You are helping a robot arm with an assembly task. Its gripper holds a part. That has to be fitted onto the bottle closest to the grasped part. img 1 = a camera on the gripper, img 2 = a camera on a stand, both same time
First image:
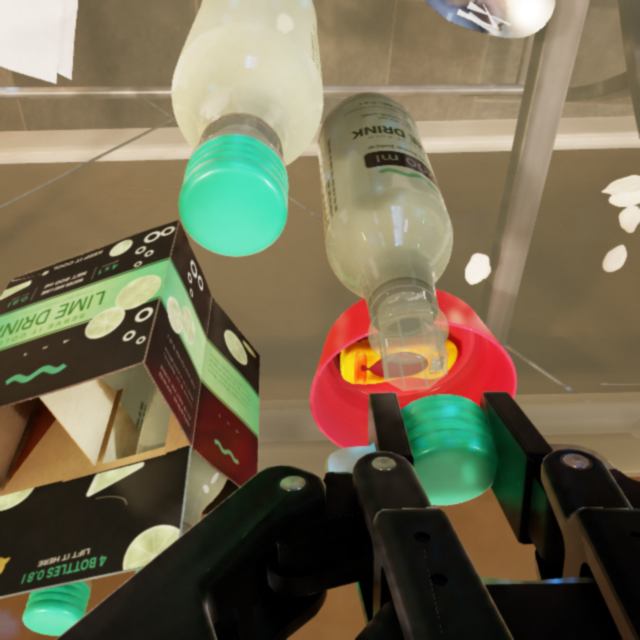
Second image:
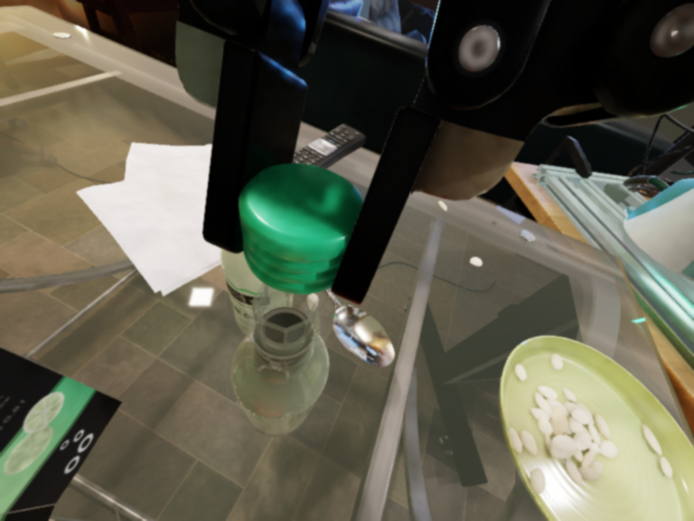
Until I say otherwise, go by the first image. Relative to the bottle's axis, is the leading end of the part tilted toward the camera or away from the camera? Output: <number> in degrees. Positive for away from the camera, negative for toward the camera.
1.0
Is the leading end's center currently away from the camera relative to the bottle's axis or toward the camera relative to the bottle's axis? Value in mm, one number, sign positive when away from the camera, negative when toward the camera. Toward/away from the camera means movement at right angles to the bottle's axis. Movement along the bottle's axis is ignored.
-1.5
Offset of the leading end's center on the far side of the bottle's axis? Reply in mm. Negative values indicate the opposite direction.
-1.5
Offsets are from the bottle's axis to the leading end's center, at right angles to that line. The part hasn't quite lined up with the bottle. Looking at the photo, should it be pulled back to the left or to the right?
It should be pulled back to the left.
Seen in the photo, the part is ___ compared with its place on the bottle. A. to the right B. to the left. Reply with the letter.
A
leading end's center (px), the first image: (436, 425)
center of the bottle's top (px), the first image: (415, 368)
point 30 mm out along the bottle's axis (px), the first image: (433, 448)
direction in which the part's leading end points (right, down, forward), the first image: [-0.03, -0.64, 0.77]
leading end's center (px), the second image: (300, 251)
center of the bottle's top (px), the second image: (286, 301)
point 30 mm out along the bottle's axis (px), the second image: (290, 237)
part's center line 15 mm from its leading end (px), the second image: (306, 204)
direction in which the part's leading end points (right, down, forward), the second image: [-0.21, 0.61, 0.76]
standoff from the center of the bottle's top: 24.0 mm
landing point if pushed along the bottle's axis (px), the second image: (294, 298)
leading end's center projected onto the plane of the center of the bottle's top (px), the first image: (422, 362)
